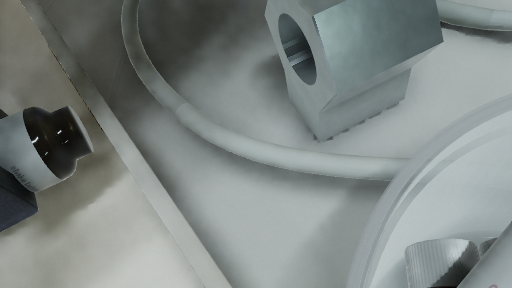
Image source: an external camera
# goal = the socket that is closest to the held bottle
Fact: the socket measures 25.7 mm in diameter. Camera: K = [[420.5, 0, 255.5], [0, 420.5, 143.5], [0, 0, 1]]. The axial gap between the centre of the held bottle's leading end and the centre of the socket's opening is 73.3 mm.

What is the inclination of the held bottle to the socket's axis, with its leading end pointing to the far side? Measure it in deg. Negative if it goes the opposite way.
+1.5
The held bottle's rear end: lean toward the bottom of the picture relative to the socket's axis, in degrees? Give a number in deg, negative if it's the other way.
-0.6
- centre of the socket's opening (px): (296, 50)
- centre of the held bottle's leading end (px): (80, 129)
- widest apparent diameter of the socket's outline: 78 px
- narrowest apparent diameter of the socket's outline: 25 px
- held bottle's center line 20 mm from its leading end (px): (16, 157)
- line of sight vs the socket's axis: 71.2 degrees
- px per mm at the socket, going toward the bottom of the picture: 3.0
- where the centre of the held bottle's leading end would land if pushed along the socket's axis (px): (289, 32)
